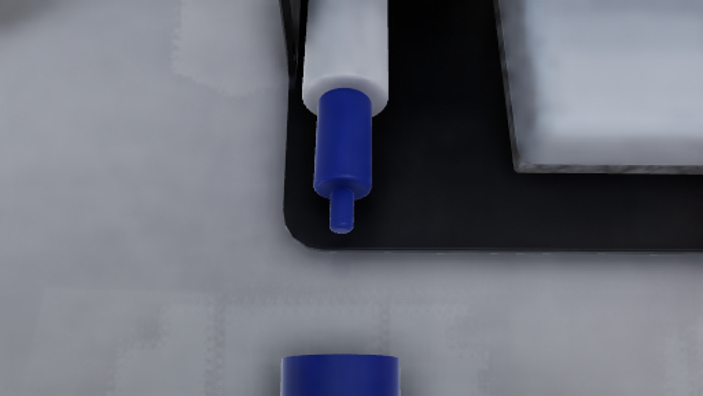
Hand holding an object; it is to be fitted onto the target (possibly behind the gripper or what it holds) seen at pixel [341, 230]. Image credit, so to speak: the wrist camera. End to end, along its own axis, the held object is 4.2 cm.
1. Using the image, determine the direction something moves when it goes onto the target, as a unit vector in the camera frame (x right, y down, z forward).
[0.00, -0.92, 0.39]
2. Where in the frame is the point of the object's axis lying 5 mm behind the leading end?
[340, 392]
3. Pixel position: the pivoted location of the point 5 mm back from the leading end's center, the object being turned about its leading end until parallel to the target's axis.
[340, 392]
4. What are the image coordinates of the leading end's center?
[340, 359]
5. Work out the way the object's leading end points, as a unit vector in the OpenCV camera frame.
[0.00, -0.93, 0.36]
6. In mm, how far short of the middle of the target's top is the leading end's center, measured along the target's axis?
23.0 mm
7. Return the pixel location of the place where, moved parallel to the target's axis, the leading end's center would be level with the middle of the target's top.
[342, 224]
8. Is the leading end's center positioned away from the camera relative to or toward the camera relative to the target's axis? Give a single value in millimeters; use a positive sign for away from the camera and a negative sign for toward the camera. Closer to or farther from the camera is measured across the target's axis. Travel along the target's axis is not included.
-3.3
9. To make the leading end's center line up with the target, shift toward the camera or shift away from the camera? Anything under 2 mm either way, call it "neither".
away
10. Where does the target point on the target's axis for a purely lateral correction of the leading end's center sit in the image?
[339, 361]
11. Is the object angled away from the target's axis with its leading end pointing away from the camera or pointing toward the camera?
toward
